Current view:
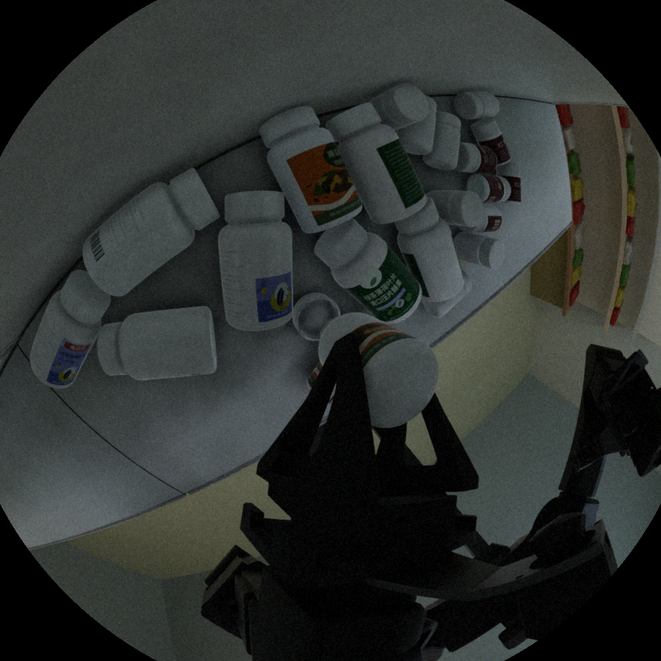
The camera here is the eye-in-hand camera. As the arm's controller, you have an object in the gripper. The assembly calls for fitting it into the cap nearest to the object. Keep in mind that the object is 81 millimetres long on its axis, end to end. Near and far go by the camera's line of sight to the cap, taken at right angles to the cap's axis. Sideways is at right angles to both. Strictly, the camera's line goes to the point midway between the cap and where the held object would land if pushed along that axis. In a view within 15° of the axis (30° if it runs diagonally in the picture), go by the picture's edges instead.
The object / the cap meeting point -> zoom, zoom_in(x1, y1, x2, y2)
zoom_in(230, 270, 430, 470)
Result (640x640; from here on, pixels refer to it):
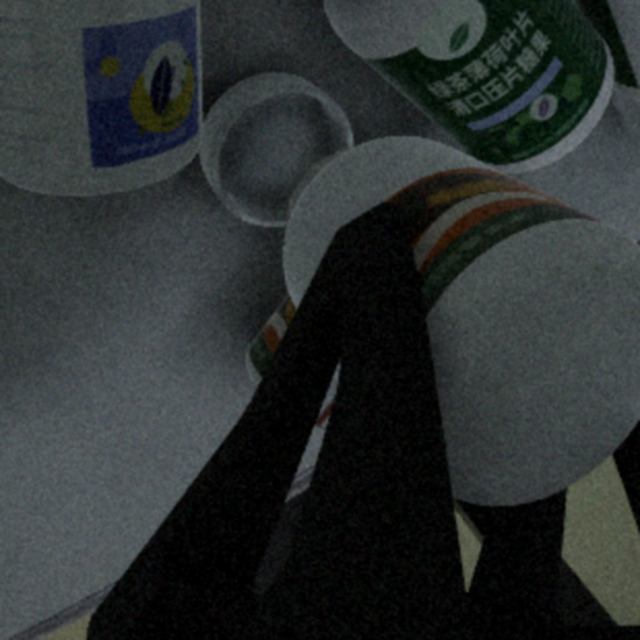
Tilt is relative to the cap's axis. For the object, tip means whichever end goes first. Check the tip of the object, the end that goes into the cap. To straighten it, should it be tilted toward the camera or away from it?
Toward the camera
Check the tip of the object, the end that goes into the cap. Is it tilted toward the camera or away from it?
Away from it
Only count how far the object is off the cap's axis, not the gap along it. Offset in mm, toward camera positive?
-3.9 mm
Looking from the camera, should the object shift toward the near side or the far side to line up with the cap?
Near side
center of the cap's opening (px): (285, 159)
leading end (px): (356, 218)
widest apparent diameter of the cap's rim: 137 px
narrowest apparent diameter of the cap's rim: 119 px
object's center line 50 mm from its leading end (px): (462, 304)
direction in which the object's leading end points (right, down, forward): [-0.33, -0.27, 0.90]
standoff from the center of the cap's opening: 34.9 mm
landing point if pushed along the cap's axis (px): (302, 161)
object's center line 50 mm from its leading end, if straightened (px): (470, 337)
